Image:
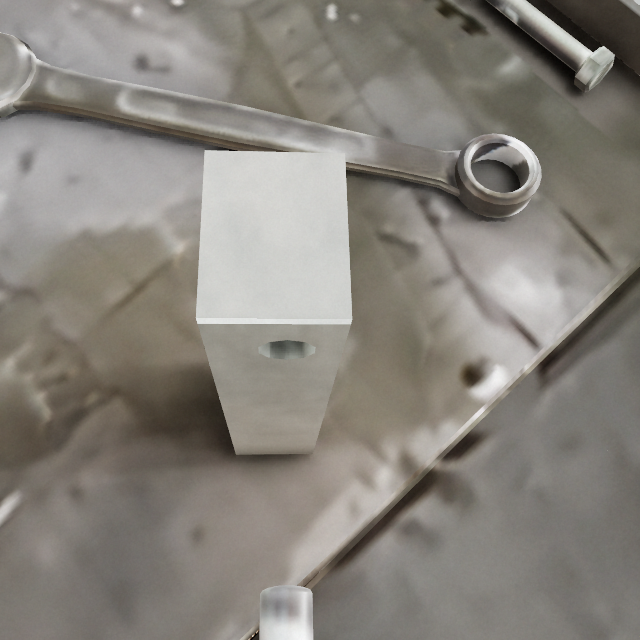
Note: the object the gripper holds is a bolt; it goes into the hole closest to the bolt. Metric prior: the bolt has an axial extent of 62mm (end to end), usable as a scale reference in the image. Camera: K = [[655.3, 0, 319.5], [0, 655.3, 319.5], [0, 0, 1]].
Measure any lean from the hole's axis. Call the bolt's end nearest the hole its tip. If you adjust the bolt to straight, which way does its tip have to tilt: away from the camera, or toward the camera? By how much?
Toward the camera, 4 degrees

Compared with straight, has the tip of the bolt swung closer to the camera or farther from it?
farther

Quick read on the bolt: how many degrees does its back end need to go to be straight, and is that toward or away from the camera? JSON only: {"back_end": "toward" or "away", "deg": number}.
{"back_end": "away", "deg": 4}

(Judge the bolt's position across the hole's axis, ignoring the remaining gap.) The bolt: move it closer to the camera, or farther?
Closer
